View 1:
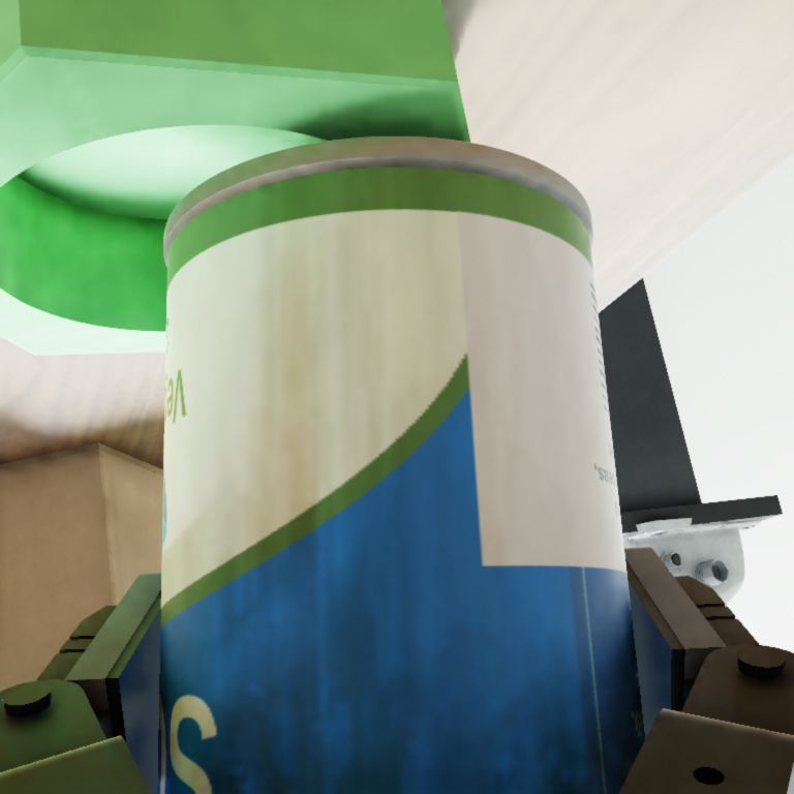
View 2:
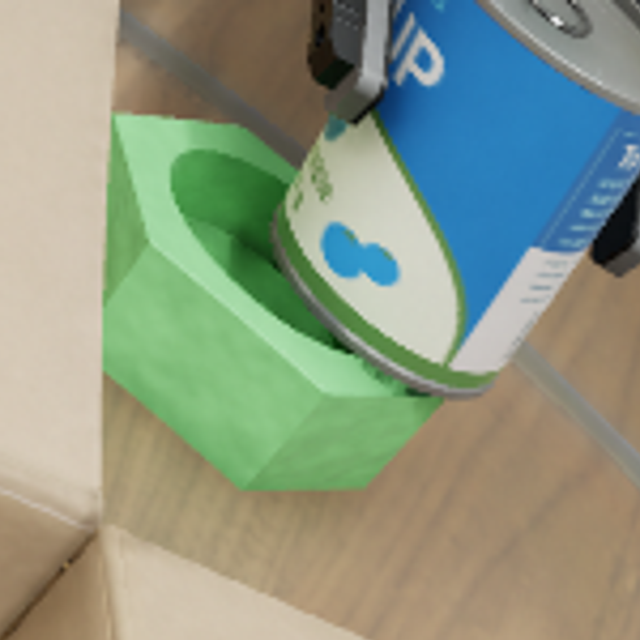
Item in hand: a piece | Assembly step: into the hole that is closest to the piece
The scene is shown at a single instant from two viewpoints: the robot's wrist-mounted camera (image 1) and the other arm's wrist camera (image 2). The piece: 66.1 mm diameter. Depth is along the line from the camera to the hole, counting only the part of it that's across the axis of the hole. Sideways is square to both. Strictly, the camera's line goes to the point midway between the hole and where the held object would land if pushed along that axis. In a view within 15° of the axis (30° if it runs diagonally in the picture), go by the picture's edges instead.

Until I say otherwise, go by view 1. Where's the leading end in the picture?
(379, 247)
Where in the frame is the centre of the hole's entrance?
(203, 249)
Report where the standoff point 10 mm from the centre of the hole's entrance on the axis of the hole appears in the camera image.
(209, 306)
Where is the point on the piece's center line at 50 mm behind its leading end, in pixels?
(393, 566)
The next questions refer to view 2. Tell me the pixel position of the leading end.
(385, 296)
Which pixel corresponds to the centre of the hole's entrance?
(285, 249)
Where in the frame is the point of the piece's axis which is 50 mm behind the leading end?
(472, 158)
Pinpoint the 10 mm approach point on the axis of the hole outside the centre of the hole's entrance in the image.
(304, 223)
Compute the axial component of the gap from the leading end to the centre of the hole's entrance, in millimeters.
4.5 mm
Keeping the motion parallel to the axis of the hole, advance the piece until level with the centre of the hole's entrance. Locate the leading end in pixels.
(375, 307)
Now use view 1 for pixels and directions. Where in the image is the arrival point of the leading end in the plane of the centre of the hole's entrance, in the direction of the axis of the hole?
(374, 221)
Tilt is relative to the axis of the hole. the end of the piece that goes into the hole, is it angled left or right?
right
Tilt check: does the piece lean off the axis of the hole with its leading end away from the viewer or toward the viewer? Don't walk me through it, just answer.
toward
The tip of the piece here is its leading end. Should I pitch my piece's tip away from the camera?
Yes.
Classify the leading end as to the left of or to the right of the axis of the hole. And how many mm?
right, 27.5 mm
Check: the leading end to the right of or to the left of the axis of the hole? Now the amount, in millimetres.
right, 27.5 mm
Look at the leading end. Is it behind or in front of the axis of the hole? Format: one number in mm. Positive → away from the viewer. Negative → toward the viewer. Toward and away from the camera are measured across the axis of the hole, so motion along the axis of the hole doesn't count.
-2.0
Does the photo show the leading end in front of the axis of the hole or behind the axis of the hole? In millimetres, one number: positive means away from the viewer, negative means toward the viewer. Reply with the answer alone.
-2.0
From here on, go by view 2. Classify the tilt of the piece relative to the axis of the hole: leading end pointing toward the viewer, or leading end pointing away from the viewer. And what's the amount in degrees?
away, 4°
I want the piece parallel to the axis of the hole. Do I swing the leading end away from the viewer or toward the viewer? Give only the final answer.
toward
